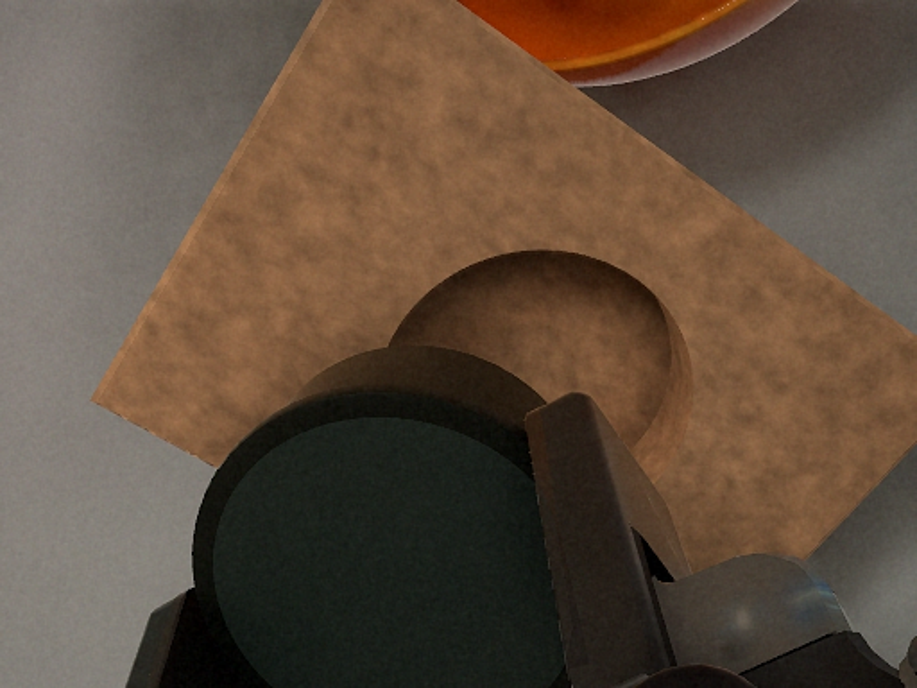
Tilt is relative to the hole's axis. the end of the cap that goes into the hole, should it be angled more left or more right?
left
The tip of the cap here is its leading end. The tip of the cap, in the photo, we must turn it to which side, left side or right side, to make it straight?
left
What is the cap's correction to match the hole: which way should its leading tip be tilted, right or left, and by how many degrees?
Left, 8 degrees
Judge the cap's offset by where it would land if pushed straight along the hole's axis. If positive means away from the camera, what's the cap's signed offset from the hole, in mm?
+7.0 mm
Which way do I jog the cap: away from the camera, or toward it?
toward
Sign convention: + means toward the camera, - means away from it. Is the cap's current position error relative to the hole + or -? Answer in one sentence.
The error is -.
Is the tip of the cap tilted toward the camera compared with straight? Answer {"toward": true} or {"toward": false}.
{"toward": false}
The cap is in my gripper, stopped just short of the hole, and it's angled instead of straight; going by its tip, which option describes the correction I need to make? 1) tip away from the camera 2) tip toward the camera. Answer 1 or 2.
2
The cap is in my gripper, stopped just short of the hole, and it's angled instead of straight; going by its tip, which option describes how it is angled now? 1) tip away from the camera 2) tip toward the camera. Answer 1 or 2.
1
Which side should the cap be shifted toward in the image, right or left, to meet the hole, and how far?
Right, 16.7 mm
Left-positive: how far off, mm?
16.7 mm
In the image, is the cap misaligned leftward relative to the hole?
Yes
